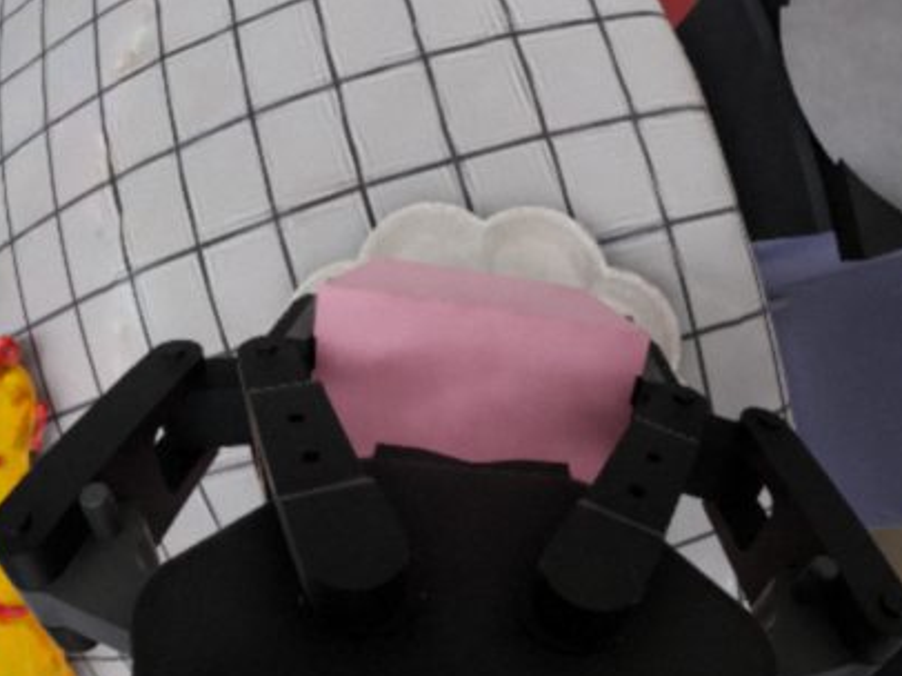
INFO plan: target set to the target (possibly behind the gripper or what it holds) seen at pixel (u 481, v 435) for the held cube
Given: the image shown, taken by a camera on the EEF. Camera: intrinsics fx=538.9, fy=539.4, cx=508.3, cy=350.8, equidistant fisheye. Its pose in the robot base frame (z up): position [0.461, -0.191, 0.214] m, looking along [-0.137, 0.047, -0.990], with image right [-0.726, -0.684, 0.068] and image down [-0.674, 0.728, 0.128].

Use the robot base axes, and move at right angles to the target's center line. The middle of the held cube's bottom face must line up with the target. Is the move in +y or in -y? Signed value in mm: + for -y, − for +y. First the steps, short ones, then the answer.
Move right ≈ 5.6 mm, along [-0.73, -0.69, 0.00]
Move down in the image ≈ 27.3 mm, along [-0.69, 0.73, 0.00]
y: 5.6 × -0.69 + 27.3 × 0.73 = 16.1 mm
=> -16.1

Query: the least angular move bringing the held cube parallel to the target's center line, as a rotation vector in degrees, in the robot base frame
[6, 5, 0]

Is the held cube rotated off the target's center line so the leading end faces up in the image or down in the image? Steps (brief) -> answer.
Leading end at (465, 371)
50 mm back along its center line: (462, 428)
If it were straight, that would be at (462, 405)
The difference has a component of 24.3 px down in the image
At about 3.85 px/mm, that's 24.3 / 3.85 = 6.3 mm
Its rear end leans asin(6.3 / 50) = 7° that way, so its leading end points up in the image
=> up

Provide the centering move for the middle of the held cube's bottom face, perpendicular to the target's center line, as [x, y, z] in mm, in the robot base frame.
[-22.8, 16.0, 0.0]

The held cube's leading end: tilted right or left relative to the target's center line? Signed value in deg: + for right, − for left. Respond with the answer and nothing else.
0

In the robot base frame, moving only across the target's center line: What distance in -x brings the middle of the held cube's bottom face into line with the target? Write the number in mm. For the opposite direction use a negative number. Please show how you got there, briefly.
Move right ≈ 5.6 mm, along [-0.73, -0.69, 0.00]
Move down in the image ≈ 27.3 mm, along [-0.69, 0.73, 0.00]
x: 5.6 × -0.73 + 27.3 × -0.69 = -22.9 mm
=> +22.9

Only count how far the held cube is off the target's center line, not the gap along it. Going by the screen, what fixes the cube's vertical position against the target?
Bring it lower

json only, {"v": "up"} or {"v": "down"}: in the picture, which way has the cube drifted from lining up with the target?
{"v": "up"}

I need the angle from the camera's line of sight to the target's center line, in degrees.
16 deg

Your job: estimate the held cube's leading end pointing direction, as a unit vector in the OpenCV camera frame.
[-0.06, -0.25, 0.97]

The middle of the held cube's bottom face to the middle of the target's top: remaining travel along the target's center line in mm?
Hard to tell at this size: roughly 11 to 32 mm. A closer look would settle it.

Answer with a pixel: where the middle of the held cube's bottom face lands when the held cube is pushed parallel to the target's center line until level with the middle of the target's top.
(465, 364)
